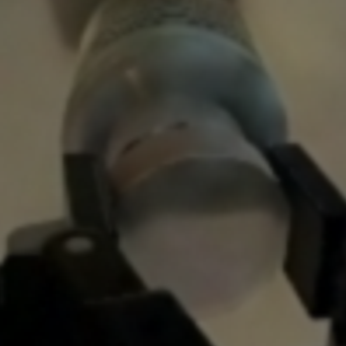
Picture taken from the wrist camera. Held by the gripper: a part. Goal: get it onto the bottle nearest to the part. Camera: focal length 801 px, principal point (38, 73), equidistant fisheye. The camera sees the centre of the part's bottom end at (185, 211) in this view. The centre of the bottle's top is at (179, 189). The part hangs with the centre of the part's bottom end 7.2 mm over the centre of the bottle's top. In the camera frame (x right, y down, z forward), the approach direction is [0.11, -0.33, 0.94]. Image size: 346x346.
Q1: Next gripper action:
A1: Swing the part's tail end 8° left and 3° closer to the camera, pivoting on its leading end. Then slide it straight on.
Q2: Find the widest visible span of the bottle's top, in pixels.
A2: 143
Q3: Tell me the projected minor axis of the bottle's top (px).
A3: 126
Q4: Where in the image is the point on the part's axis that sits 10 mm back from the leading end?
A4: (195, 237)
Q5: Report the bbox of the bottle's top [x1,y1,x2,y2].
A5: [107, 123, 250, 250]
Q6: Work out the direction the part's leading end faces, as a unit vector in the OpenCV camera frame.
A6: [-0.03, -0.35, 0.94]
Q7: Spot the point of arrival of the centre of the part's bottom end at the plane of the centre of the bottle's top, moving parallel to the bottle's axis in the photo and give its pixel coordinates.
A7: (184, 195)
